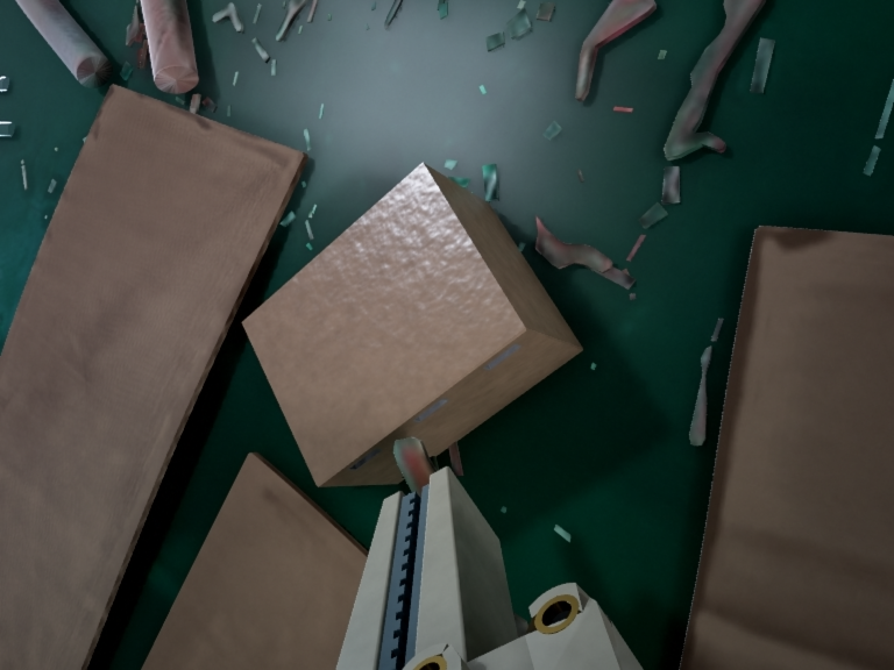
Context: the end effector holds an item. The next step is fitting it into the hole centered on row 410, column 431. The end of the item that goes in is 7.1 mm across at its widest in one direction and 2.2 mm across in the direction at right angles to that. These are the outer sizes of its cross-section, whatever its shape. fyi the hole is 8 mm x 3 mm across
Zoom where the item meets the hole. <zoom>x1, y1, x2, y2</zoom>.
<zoom>310, 350, 490, 530</zoom>
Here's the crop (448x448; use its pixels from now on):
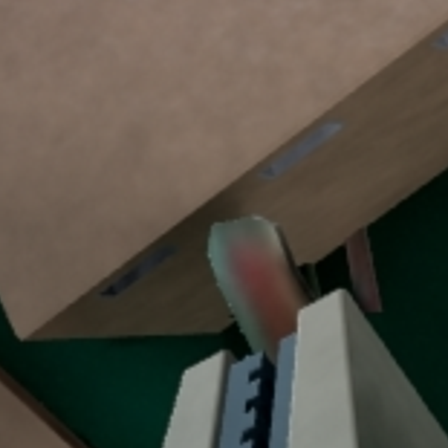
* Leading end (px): [227, 217]
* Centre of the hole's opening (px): [301, 150]
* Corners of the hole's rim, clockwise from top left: [259, 174], [326, 123], [343, 126], [277, 175]
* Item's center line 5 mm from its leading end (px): [254, 268]
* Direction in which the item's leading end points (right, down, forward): [-0.49, -0.84, 0.25]
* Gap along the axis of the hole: 3.3 mm
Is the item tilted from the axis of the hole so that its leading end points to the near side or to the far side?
Near side
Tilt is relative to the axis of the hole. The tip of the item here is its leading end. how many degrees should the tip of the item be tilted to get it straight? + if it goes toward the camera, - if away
-8°
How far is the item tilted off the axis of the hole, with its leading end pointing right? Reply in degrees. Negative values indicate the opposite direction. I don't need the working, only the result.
-1
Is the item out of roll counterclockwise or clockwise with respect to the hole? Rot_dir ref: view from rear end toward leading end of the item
Clockwise
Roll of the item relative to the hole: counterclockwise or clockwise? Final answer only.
Clockwise
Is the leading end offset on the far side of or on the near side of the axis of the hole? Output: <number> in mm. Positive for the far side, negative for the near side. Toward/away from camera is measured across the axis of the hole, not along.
-3.2
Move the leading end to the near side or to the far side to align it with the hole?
Far side
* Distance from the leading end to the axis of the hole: 9.0 mm
